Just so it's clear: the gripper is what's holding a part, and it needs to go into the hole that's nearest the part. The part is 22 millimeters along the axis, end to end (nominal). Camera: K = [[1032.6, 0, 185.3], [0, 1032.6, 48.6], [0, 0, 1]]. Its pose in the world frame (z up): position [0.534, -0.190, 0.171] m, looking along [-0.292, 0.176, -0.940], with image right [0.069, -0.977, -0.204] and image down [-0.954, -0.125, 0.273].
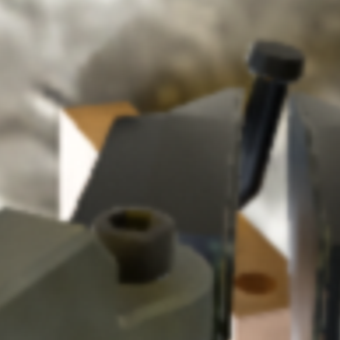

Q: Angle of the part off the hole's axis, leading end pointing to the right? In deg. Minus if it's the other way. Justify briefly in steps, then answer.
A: Leading end at [238, 208]
20 mm back along its center line: [275, 65]
If it were straight, that would be at [244, 60]
The difference has a component of 30.7 px to the right
At about 8.13 px/mm, that's 30.7 / 8.13 = 3.8 mm
Its rear end leans asin(3.8 / 20) = 11° that way, so its leading end points to the left
Answer: -11
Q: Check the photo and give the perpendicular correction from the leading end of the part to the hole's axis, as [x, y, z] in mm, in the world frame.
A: [0.2, -3.9, 9.8]
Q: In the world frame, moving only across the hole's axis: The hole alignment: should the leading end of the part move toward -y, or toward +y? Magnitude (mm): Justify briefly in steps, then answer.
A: Move to the right ≈ 2.6 mm, along [0.04, -0.99, -0.13]
Move further from the camera ≈ -10.2 mm, along [-0.01, 0.13, -0.99]
y: 2.6 × -0.99 + -10.2 × 0.13 = -3.9 mm
Answer: -y, 3.9 mm
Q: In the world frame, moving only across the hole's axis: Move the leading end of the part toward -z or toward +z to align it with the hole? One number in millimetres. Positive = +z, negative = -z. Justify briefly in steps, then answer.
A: Move to the right ≈ 2.6 mm, along [0.04, -0.99, -0.13]
Move further from the camera ≈ -10.2 mm, along [-0.01, 0.13, -0.99]
z: 2.6 × -0.13 + -10.2 × -0.99 = 9.8 mm
Answer: +9.8
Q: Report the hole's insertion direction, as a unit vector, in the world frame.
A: [-1.00, -0.04, 0.00]
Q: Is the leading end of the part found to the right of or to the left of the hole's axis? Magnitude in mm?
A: left, 2.6 mm
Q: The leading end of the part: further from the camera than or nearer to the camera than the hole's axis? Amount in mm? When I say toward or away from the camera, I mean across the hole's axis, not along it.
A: further, 10.2 mm
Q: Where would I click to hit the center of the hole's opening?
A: [255, 283]
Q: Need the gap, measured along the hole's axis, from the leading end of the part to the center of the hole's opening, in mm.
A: 4.9 mm
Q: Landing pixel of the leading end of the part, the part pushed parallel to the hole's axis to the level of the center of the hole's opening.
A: [236, 243]
